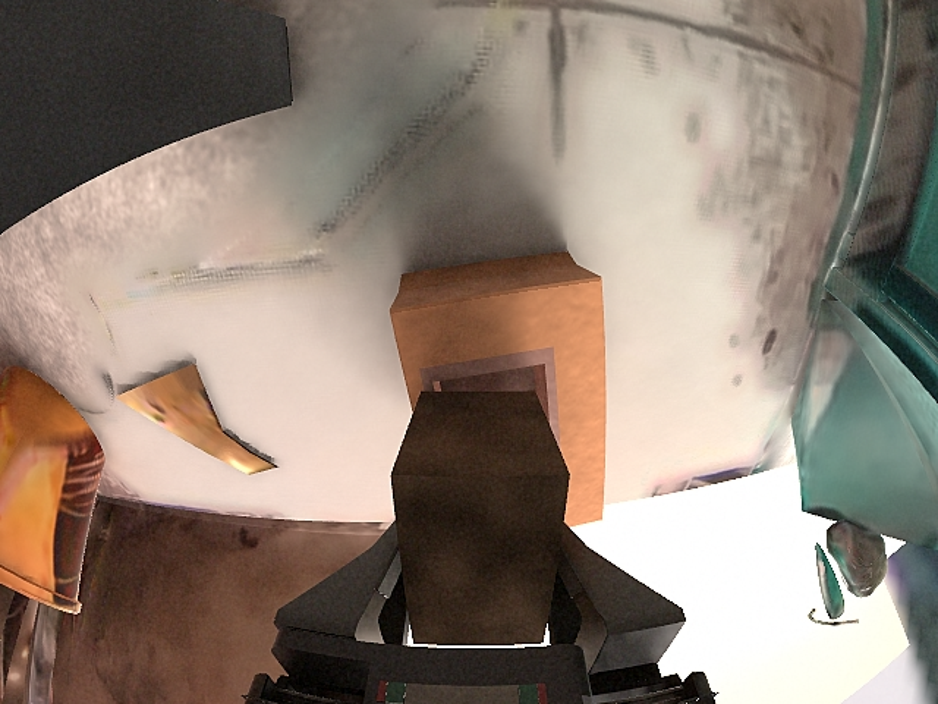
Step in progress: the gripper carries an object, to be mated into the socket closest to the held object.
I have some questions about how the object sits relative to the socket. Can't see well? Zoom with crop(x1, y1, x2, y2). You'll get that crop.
crop(220, 180, 660, 620)
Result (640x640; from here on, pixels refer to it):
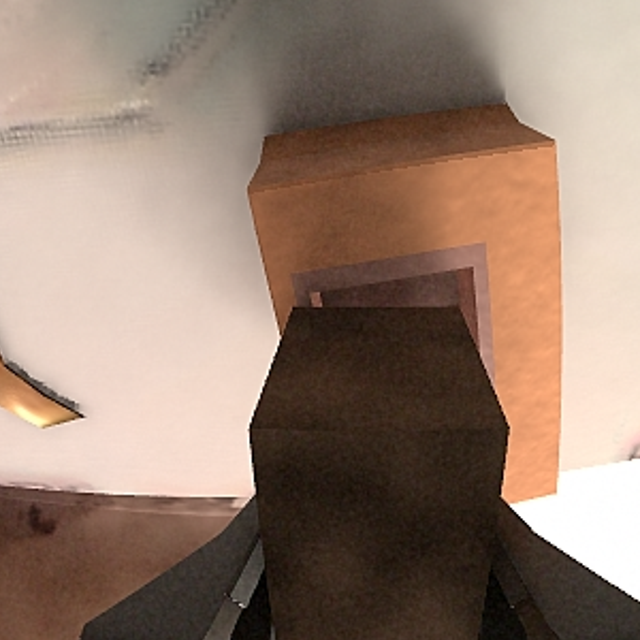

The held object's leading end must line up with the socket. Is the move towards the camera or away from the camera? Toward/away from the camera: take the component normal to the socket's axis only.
Towards

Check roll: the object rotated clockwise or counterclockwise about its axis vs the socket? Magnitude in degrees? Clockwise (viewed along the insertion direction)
Clockwise, 9°

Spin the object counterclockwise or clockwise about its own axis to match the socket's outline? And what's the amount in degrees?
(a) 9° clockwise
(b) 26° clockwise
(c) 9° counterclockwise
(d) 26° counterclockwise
c

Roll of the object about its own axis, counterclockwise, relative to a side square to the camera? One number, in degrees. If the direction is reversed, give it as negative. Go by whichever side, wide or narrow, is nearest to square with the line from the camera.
-1

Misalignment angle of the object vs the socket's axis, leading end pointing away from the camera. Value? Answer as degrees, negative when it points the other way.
7

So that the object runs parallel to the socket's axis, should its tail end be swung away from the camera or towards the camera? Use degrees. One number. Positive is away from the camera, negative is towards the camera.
7

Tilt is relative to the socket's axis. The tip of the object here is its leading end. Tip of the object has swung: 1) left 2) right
2

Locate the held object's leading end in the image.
[375, 422]

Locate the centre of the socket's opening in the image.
[407, 388]

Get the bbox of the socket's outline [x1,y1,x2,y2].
[309, 266, 486, 485]

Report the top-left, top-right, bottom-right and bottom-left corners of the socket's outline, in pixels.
[309, 293], [473, 266], [486, 462], [352, 485]

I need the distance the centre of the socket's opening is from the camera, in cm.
20.1 cm

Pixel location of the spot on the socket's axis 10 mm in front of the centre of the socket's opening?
[411, 405]

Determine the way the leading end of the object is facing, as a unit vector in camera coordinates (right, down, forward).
[0.01, -0.24, 0.97]

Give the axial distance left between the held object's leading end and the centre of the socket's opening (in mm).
10.2 mm

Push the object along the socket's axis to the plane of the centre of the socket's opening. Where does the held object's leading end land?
[373, 404]

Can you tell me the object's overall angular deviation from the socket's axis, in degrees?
8°
